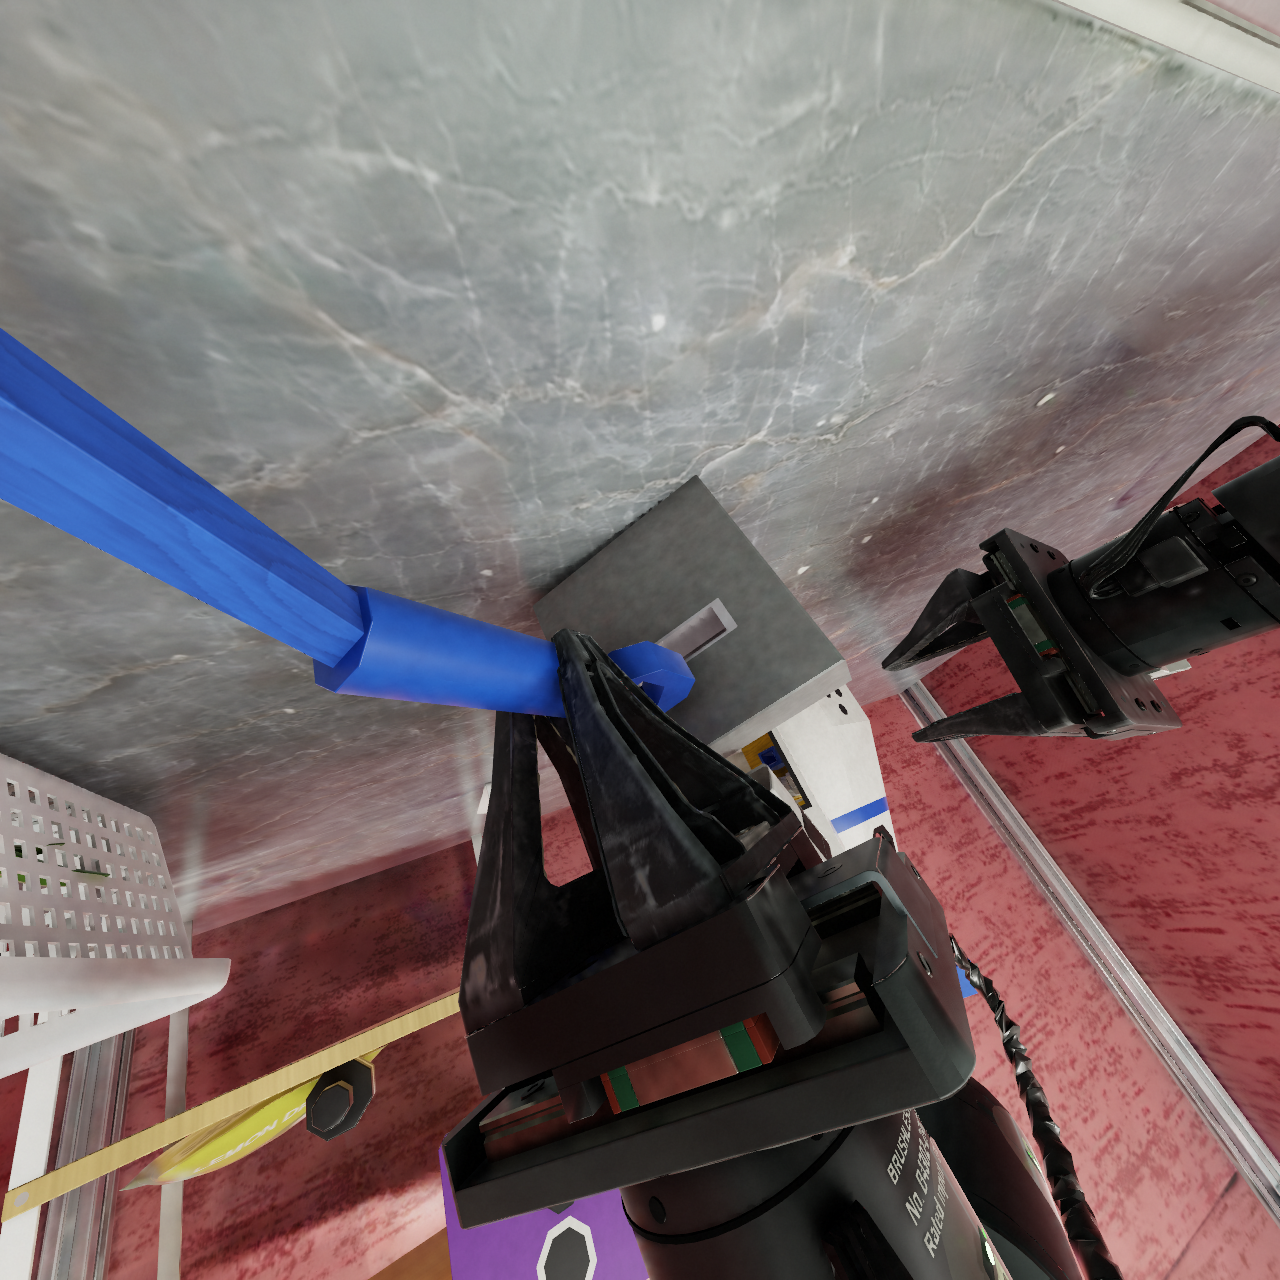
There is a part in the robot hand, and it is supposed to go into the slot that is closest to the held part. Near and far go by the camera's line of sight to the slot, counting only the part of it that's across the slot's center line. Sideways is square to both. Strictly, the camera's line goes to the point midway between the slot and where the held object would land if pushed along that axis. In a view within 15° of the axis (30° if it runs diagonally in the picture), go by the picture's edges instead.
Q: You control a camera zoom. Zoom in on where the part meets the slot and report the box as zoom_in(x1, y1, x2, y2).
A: zoom_in(270, 360, 840, 930)
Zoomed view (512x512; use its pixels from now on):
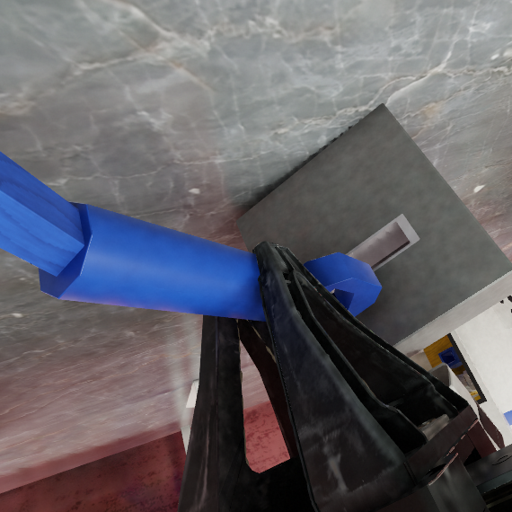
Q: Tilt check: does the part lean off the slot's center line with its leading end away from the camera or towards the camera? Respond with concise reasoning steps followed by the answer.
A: Leading end at x=348, y=306
50 mm back along its center line: x=274, y=291
If it were straight, that would be at x=285, y=280
The difference has a component of 5.3 px away from the camera
At about 2.37 px/mm, that's 5.3 / 2.37 = 2.2 mm
Its tail end leans asin(2.2 / 50) = 3° that way, so its leading end points towards the camera
Final answer: towards
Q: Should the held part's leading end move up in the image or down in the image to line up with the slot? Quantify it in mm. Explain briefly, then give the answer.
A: Leading end at x=348, y=306, slot at x=364, y=258
Gap along the axis ≈ 5.5 mm
Pushed straight in, it lands at x=353, y=308
Its miss has a component of 48.7 px down in the image
Scale that way ≈ 2.19 px/mm
Offset = 48.7 / 2.19 = 22.2 mm
Final answer: up, 22.2 mm
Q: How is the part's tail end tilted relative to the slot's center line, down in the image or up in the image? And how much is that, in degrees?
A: down, 6°
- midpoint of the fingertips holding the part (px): x=247, y=269
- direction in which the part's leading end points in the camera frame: [0.53, 0.21, 0.82]
